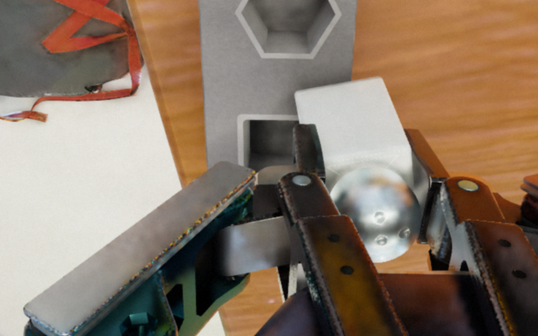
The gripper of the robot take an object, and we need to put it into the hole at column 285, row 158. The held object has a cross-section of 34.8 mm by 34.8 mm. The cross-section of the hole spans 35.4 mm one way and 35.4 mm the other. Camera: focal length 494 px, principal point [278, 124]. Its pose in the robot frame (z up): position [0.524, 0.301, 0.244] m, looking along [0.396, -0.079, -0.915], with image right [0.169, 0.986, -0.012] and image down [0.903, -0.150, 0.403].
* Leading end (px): [343, 122]
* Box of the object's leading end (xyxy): [293, 74, 390, 167]
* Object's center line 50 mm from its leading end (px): [363, 184]
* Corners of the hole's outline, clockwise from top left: [242, 119], [329, 121], [324, 194], [244, 193]
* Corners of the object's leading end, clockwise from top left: [293, 90], [381, 74], [390, 153], [307, 167]
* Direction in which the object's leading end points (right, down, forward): [-0.01, -0.39, 0.92]
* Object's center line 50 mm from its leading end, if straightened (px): [360, 186]
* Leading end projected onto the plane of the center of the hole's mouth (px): [342, 120]
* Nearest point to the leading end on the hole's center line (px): [285, 161]
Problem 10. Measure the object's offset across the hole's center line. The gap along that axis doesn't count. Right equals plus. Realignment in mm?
-25.6 mm
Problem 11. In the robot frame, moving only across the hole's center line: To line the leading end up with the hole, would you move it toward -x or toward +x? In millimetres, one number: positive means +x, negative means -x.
13.6
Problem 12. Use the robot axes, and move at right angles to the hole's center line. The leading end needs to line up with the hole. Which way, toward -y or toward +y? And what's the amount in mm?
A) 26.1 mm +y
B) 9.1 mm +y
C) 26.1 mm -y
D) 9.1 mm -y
C
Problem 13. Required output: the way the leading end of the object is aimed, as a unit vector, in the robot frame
[0.01, -0.02, -1.00]
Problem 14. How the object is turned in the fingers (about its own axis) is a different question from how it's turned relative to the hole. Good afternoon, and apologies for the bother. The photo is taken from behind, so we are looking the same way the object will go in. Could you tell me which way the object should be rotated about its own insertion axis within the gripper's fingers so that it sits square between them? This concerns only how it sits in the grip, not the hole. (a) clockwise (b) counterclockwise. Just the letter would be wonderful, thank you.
a
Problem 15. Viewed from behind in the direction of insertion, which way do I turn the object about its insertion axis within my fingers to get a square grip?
Clockwise
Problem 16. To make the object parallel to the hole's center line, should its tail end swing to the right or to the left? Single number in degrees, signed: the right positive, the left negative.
-1
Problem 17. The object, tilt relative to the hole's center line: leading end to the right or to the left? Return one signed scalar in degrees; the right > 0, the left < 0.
-1
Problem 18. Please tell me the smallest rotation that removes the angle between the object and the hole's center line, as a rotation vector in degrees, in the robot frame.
[1, 1, 0]
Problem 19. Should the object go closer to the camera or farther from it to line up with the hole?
Farther
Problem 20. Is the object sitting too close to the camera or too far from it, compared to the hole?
Too close
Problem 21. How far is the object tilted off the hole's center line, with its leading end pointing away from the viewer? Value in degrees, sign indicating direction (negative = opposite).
1
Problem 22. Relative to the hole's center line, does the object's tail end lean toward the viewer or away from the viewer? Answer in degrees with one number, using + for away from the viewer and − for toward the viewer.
-1
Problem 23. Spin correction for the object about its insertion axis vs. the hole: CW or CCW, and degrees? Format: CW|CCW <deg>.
CW 11
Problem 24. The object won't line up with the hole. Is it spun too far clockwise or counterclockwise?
It's spun 11° too far counterclockwise.
